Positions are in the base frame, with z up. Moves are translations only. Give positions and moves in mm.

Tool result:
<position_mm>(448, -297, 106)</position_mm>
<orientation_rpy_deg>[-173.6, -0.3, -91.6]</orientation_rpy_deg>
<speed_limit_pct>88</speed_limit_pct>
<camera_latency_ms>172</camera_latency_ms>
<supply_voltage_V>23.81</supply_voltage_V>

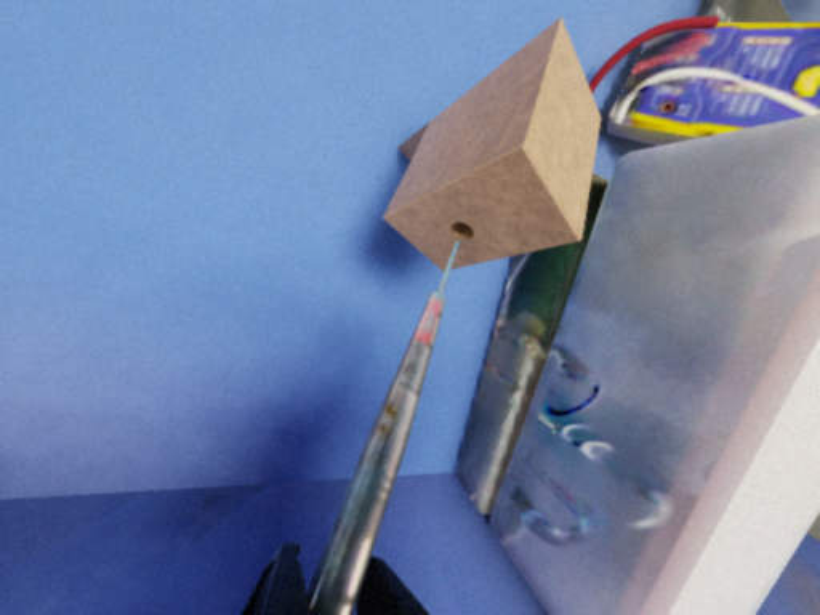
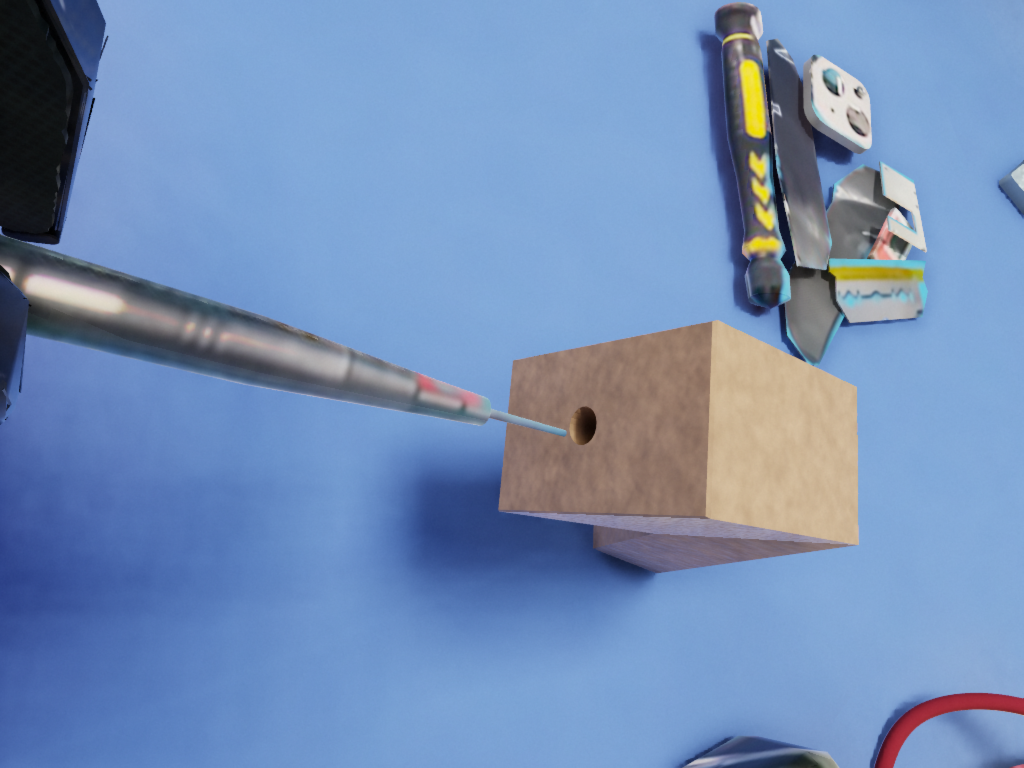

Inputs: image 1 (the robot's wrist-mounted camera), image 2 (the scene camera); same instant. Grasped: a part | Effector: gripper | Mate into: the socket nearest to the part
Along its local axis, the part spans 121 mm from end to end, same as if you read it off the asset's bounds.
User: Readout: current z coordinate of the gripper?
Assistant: 106 mm
